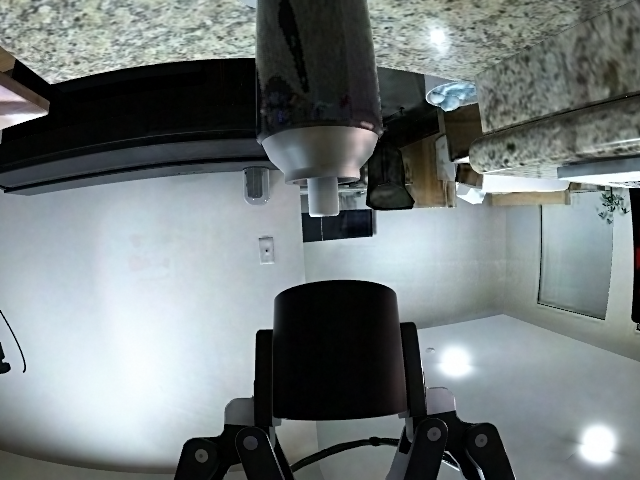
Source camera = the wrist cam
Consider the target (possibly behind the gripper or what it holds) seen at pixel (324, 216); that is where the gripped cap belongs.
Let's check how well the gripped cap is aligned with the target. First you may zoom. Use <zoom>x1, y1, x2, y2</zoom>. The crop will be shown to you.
<zoom>220, 200, 460, 440</zoom>
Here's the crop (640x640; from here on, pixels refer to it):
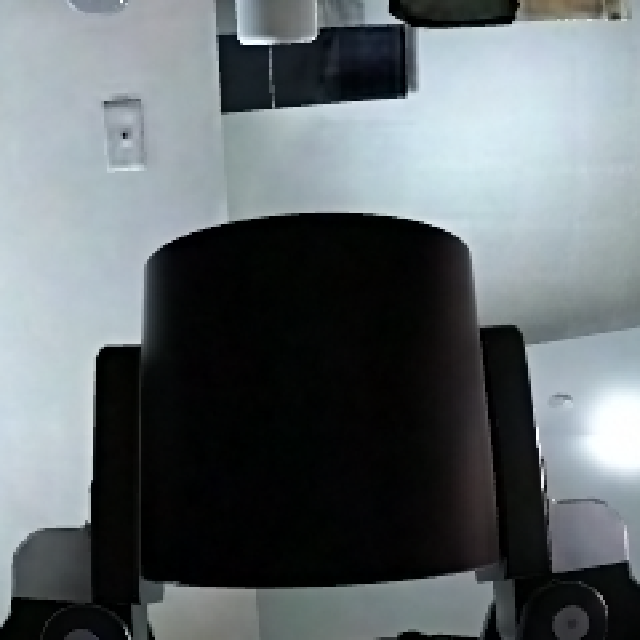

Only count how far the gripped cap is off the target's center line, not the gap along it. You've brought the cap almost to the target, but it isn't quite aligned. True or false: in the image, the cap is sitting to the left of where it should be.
False

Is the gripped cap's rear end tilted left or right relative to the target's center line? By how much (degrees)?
left, 1°

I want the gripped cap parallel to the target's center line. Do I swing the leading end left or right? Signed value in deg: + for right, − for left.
-1

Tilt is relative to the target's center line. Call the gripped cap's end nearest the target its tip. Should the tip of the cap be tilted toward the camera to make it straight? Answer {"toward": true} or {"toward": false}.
{"toward": true}

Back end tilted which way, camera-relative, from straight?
Toward the camera.

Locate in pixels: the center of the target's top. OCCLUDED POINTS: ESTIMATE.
[278, 43]

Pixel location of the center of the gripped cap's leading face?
[307, 273]

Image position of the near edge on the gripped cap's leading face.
[307, 212]

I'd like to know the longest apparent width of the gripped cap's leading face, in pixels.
327 px

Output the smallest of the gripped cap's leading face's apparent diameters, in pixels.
104 px

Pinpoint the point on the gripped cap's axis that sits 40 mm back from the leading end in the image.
[317, 530]

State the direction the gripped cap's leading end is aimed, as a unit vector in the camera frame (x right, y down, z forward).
[-0.02, -0.87, 0.49]

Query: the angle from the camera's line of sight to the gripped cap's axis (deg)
72°

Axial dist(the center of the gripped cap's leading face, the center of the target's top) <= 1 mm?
no

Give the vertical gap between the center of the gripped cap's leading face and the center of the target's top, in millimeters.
36.1 mm

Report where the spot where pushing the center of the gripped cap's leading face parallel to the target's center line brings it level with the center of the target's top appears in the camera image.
[295, 42]
